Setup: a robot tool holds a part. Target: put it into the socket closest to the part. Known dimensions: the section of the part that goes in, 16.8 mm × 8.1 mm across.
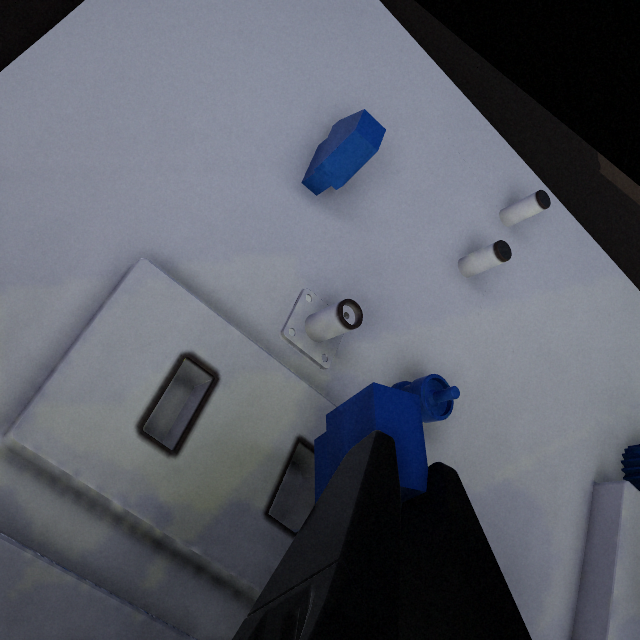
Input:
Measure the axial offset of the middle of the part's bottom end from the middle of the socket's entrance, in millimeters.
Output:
13.9
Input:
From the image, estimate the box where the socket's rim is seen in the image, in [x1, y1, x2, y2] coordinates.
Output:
[269, 442, 328, 531]
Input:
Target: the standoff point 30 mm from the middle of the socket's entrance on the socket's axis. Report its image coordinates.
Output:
(384, 476)
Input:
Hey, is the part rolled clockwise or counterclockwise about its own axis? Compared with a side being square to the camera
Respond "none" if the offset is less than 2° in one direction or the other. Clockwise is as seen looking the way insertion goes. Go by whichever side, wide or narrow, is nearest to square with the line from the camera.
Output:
Clockwise
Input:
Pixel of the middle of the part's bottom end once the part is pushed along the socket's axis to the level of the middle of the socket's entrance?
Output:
(294, 483)
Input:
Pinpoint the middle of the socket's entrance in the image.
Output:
(302, 488)
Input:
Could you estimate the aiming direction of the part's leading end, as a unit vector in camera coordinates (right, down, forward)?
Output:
[-0.53, 0.48, 0.70]
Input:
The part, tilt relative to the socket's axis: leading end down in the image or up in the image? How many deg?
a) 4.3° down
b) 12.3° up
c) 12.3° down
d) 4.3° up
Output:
c
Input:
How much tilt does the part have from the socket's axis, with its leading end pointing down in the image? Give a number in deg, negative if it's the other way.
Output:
12.3
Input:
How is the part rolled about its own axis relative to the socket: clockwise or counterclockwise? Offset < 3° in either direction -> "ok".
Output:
Counterclockwise
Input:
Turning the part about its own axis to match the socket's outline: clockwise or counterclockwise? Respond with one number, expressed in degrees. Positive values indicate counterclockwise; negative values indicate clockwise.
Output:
-19.9
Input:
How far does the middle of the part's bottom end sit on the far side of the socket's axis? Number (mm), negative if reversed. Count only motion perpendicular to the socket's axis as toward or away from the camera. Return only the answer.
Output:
-2.0
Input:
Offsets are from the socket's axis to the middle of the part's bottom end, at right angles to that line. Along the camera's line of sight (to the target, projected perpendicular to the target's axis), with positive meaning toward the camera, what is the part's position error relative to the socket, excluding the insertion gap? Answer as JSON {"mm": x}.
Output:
{"mm": 2.0}
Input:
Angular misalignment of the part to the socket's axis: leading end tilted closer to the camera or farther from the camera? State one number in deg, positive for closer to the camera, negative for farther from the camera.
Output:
-1.0
